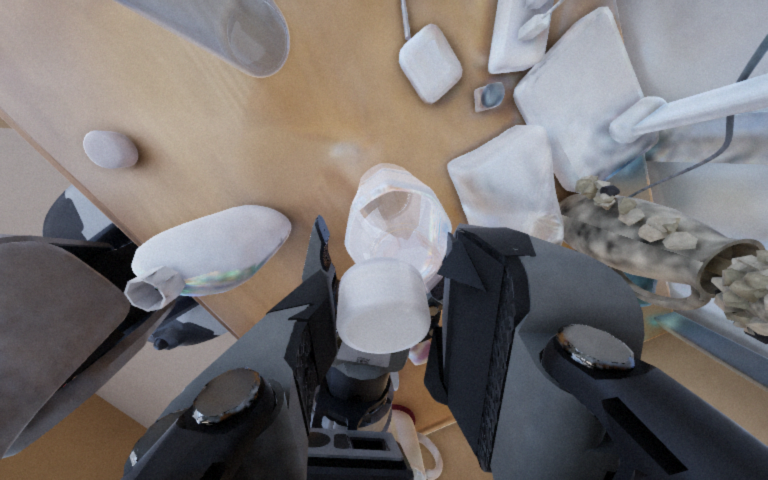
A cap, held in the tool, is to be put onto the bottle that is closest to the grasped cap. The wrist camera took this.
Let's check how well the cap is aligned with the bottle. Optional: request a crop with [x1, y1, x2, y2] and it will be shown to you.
[270, 240, 470, 440]
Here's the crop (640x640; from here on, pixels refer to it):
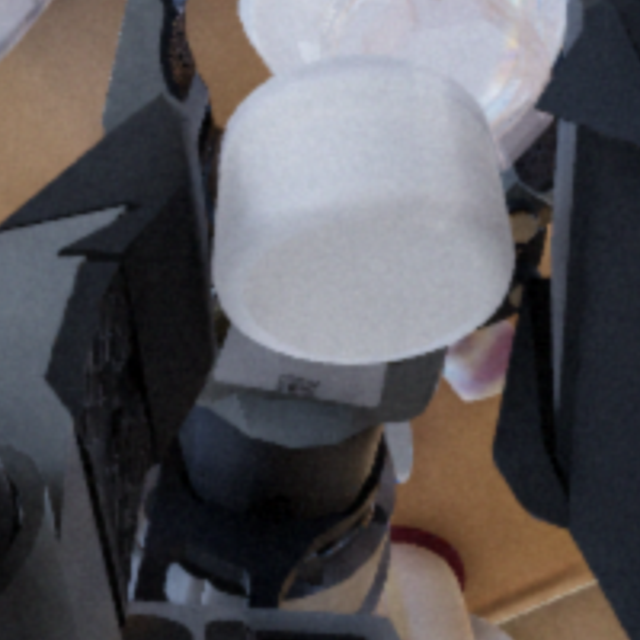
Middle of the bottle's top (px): [461, 99]
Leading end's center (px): [357, 152]
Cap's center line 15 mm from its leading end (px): [364, 271]
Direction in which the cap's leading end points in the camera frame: [-0.05, -0.61, 0.79]
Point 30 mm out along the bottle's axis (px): [514, 257]
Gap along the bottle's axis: 10.7 mm
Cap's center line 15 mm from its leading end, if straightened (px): [362, 237]
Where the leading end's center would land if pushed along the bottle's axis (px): [354, 107]

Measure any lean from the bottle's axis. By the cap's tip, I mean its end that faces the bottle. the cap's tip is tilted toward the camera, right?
yes

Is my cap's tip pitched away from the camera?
No.
